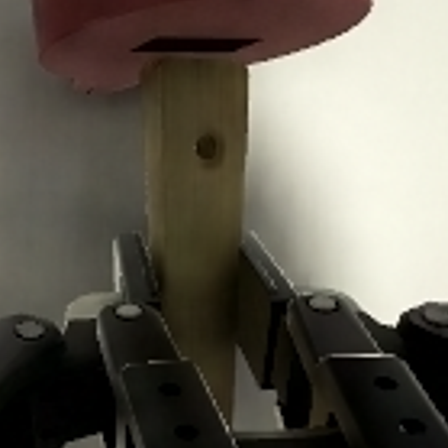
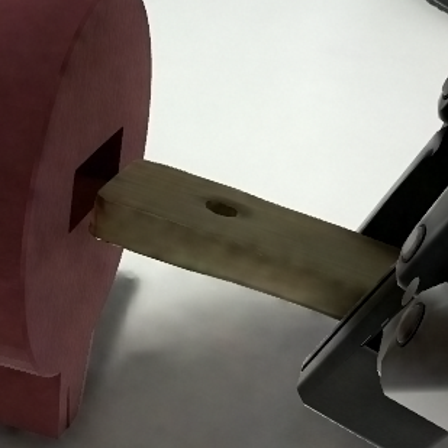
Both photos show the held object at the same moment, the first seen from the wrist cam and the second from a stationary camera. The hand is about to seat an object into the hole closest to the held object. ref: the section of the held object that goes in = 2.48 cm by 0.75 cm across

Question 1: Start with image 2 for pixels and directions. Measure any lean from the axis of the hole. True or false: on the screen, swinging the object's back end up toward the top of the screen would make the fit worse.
False
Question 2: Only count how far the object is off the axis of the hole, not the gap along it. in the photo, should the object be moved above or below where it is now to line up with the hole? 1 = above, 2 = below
1
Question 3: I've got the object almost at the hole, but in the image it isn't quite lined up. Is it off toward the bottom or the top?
bottom
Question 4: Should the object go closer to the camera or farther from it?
Closer
